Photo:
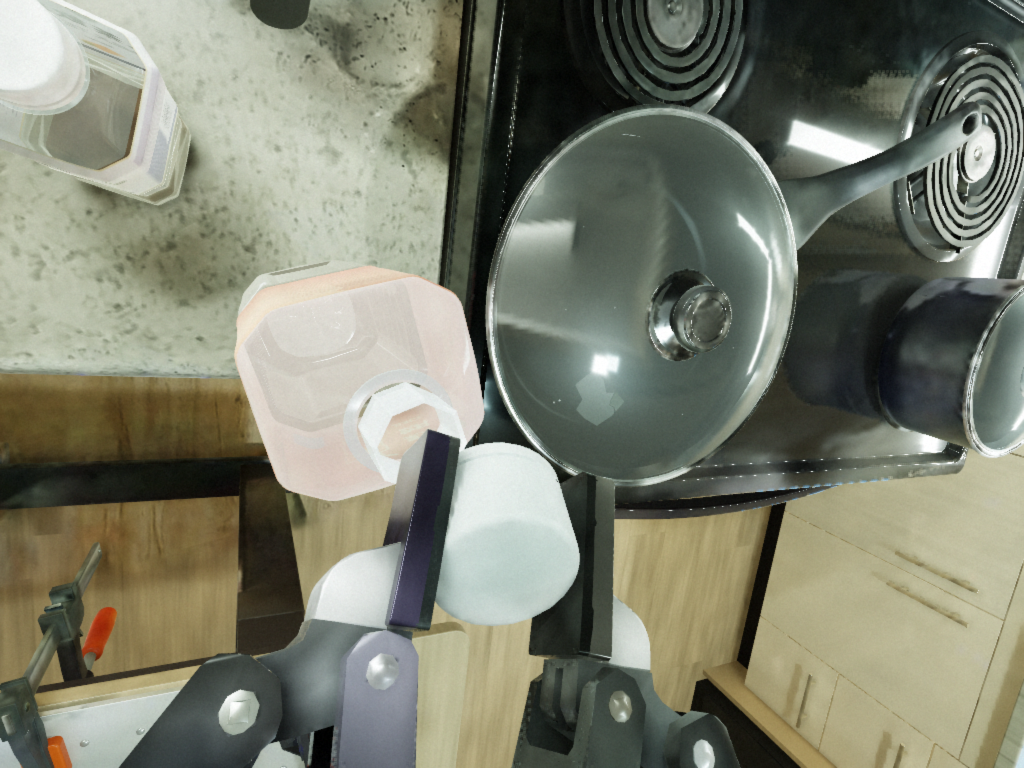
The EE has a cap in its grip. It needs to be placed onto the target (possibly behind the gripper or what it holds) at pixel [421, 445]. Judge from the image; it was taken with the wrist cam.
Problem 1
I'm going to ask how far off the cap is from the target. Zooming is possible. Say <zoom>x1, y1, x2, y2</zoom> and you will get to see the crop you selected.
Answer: <zoom>320, 280, 660, 620</zoom>
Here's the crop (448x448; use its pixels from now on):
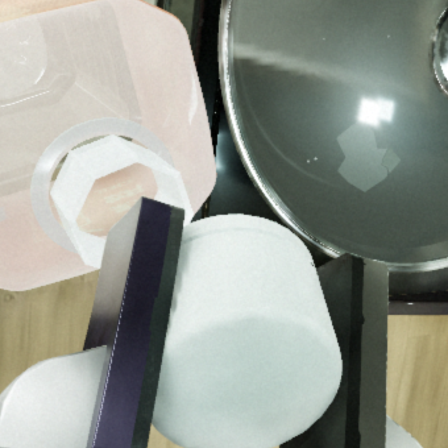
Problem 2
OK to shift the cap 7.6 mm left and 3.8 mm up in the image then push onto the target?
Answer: No. Swing the cap's rear end 15.5° right and 13.4° up in the image, pivoting on its leading end. Then make that move, and guide it straight on.
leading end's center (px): (226, 288)
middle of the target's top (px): (134, 217)
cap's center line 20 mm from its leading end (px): (242, 374)
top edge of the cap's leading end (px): (228, 211)
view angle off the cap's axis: 40.1°
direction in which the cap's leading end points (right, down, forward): [-0.15, -0.46, 0.87]
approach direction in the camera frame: [-0.42, -0.23, 0.88]
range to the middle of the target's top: 15.2 cm
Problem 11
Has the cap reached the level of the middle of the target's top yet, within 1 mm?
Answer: no
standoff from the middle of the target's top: 30.8 mm
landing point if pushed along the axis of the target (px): (170, 229)
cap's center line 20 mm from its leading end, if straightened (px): (277, 342)
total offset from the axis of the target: 8.5 mm
